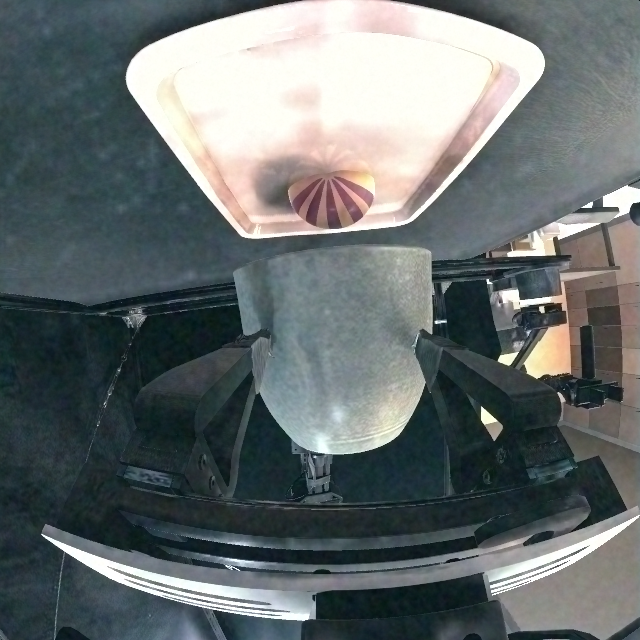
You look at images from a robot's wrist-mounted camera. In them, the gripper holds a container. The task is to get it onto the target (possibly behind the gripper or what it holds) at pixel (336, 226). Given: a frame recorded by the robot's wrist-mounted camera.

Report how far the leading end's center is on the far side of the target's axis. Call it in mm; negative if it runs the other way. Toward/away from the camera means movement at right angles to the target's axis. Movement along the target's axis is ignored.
4
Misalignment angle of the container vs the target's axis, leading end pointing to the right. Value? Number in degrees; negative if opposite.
1
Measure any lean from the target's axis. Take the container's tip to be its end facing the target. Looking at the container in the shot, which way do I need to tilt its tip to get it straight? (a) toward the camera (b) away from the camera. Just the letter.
b
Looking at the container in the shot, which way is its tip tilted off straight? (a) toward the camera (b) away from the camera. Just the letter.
a
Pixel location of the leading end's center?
(333,261)
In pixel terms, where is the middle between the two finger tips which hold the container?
(344,337)
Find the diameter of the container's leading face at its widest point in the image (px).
197
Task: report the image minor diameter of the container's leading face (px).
26
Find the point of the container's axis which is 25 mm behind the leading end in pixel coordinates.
(336,300)
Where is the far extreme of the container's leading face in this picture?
(335,270)
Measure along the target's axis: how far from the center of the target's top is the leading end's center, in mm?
22 mm
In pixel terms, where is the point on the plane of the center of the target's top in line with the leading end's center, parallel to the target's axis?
(329,229)
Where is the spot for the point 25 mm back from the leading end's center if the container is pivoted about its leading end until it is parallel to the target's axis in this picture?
(337,300)
